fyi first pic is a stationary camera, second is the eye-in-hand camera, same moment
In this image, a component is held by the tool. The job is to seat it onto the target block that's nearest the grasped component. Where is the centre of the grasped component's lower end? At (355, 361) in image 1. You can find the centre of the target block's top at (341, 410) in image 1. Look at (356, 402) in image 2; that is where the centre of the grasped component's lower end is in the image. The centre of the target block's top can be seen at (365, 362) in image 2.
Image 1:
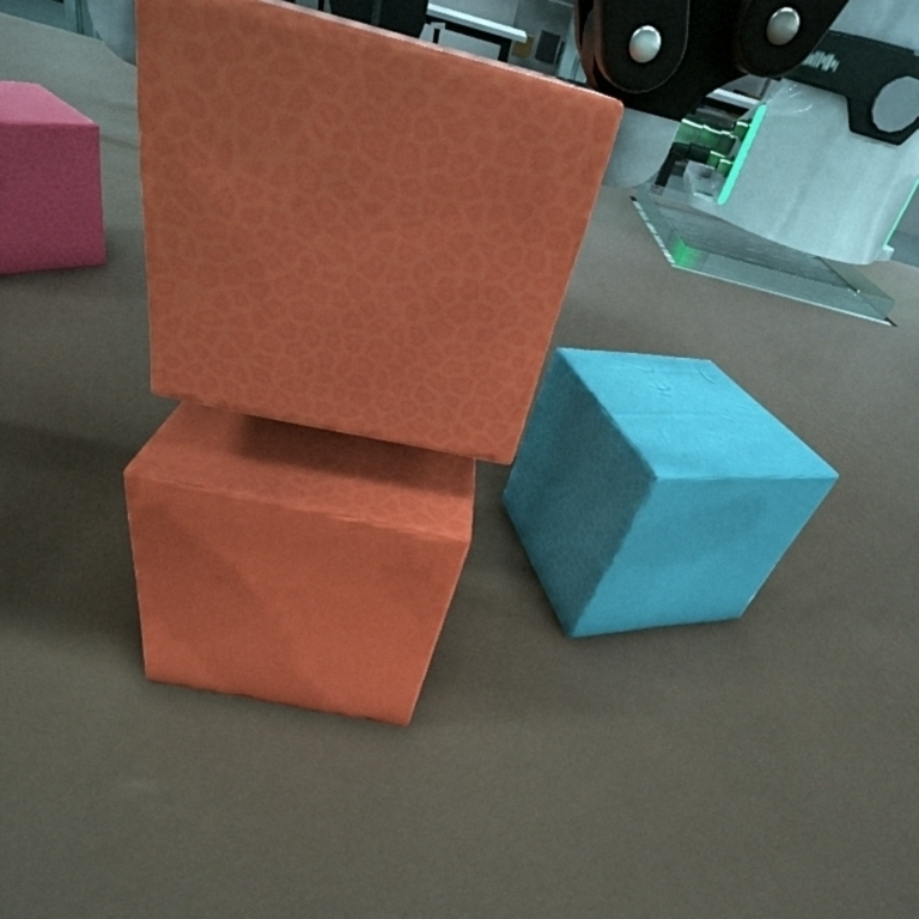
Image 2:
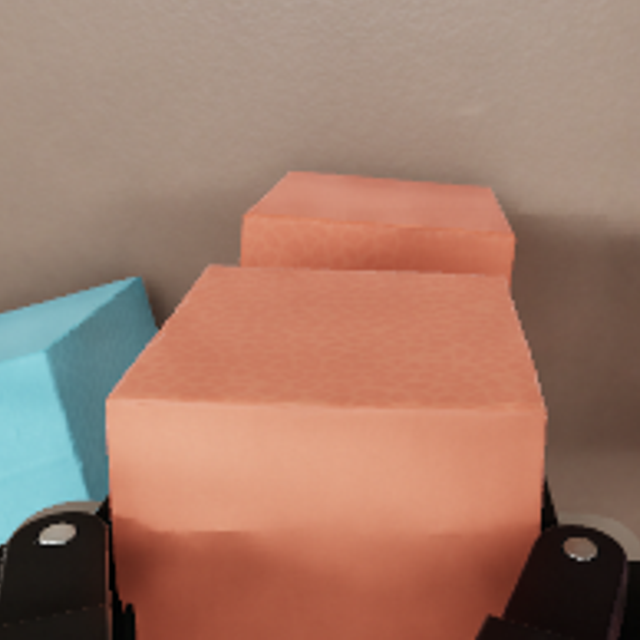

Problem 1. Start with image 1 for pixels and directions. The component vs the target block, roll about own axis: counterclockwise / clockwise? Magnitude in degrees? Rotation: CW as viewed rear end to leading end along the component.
5 degrees counterclockwise
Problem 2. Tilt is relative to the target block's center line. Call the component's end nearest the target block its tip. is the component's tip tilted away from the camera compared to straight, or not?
no
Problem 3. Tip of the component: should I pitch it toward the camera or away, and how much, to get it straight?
Away, 3°
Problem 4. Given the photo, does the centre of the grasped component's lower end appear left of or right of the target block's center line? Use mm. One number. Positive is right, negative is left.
1.2
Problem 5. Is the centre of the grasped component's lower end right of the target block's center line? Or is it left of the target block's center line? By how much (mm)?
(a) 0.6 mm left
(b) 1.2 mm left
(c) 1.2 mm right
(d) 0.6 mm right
c
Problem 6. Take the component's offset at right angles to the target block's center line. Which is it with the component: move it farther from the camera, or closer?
Move it closer to the camera, 4.8 mm.
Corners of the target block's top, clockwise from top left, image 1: (248, 314), (484, 372), (473, 545), (122, 467)
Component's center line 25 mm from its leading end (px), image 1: (374, 242)
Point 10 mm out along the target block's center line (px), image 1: (347, 369)
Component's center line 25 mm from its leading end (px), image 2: (344, 469)
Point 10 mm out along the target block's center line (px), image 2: (361, 381)
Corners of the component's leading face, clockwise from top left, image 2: (208, 263), (507, 269), (498, 534), (213, 528)
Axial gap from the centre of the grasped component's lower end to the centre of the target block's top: 9.3 mm
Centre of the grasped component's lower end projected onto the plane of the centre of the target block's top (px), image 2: (360, 383)
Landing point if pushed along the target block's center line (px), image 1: (349, 399)
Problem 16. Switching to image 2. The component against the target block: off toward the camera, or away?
away
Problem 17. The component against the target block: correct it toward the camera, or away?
toward the camera
